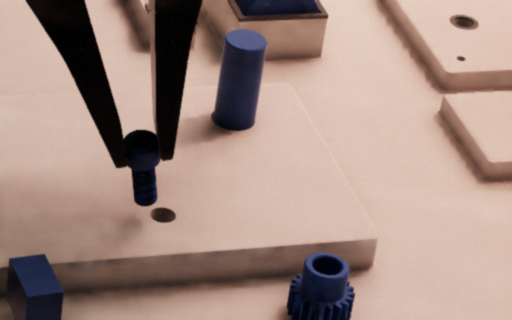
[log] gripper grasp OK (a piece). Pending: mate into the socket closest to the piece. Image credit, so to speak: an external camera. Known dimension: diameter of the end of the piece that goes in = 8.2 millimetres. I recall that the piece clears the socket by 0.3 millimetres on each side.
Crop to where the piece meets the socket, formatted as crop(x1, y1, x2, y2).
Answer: crop(60, 110, 200, 250)
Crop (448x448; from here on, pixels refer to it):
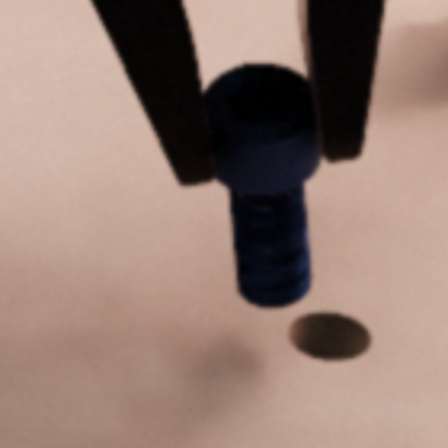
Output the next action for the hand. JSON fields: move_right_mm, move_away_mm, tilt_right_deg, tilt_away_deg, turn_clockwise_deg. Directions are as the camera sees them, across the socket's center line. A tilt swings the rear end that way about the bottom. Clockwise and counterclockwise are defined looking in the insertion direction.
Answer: {"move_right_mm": 6.6, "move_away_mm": 0.6, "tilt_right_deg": 8, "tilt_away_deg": 11, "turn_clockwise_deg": 0}
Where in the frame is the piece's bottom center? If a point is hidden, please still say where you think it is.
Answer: x=275, y=285
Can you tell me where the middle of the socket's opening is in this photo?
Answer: x=329, y=335
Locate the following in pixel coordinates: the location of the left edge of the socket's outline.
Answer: x=288, y=330
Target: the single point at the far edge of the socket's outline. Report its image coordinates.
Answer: x=331, y=312
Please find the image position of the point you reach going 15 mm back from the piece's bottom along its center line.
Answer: x=268, y=187
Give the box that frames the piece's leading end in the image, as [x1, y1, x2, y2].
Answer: [237, 258, 312, 312]
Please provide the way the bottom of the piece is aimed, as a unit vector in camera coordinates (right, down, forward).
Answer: [0.01, 0.71, 0.70]
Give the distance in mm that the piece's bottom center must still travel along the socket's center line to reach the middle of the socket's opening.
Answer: 6.2 mm
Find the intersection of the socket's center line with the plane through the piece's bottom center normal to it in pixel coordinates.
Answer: x=335, y=289
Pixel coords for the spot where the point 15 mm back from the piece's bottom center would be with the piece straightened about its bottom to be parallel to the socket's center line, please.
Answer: x=289, y=172
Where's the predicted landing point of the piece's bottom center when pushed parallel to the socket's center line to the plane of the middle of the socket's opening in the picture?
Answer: x=269, y=331
